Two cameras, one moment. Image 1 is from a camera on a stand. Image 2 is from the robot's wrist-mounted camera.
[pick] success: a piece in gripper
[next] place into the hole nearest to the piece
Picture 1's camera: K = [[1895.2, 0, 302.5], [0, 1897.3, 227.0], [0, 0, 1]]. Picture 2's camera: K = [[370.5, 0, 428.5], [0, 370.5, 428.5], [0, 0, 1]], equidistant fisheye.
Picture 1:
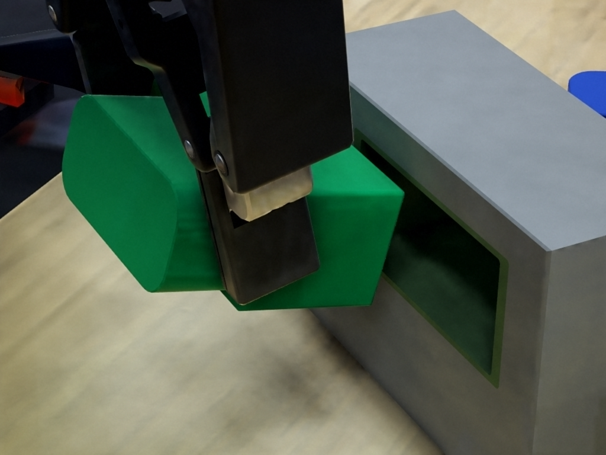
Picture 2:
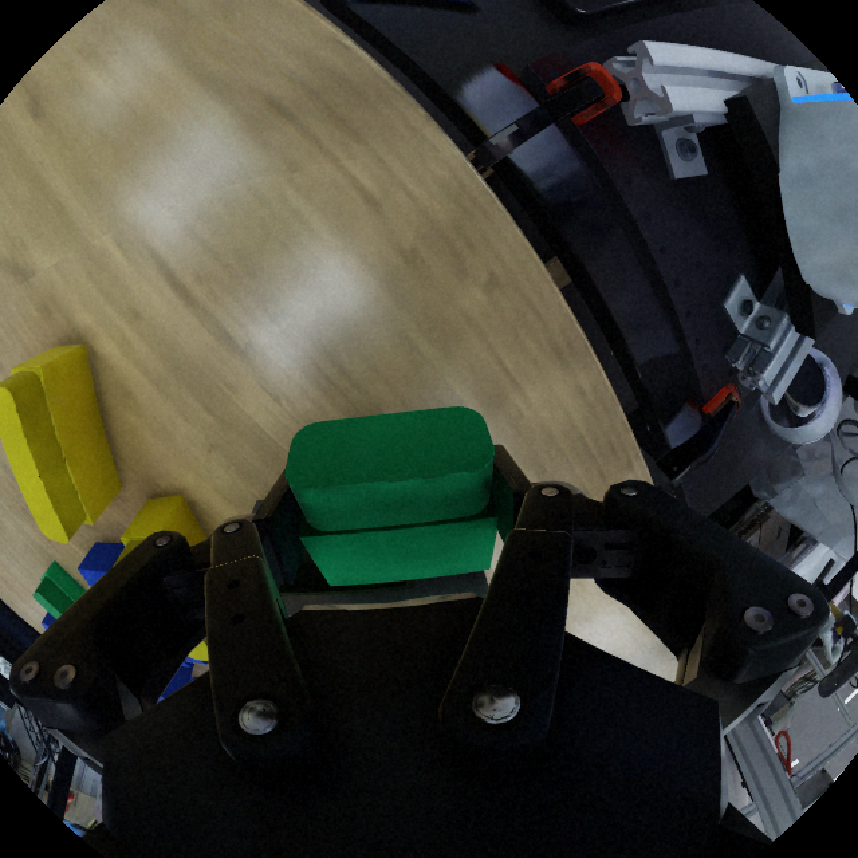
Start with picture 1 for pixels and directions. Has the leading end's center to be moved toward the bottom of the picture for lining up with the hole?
Yes
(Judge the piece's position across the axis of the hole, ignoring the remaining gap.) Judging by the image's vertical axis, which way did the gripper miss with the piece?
Up
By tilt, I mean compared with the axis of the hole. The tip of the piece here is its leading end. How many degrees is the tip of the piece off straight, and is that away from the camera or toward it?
9°, away from the camera
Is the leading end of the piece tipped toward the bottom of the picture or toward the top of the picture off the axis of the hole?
Down
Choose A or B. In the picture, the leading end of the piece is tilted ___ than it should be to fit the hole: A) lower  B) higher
A
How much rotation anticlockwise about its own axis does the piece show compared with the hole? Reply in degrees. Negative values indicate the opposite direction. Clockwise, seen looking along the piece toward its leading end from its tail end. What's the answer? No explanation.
-1
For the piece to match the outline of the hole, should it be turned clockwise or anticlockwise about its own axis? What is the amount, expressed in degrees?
1° anticlockwise
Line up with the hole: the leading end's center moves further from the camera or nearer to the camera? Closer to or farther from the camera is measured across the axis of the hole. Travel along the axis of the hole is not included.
Nearer
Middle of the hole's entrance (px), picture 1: (423, 253)
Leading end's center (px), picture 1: (324, 189)
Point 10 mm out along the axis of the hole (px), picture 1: (387, 263)
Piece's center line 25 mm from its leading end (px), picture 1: (238, 190)
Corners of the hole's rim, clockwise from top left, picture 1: (360, 138), (500, 260), (490, 376), (357, 247)
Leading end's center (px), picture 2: (406, 545)
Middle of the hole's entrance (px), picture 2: (330, 563)
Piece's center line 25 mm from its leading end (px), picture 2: (399, 511)
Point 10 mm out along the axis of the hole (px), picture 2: (325, 547)
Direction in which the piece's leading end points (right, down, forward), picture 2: [0.05, 0.74, 0.67]
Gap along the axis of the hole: 9.1 mm
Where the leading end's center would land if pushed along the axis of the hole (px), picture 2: (408, 560)
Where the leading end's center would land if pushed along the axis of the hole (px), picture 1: (355, 181)
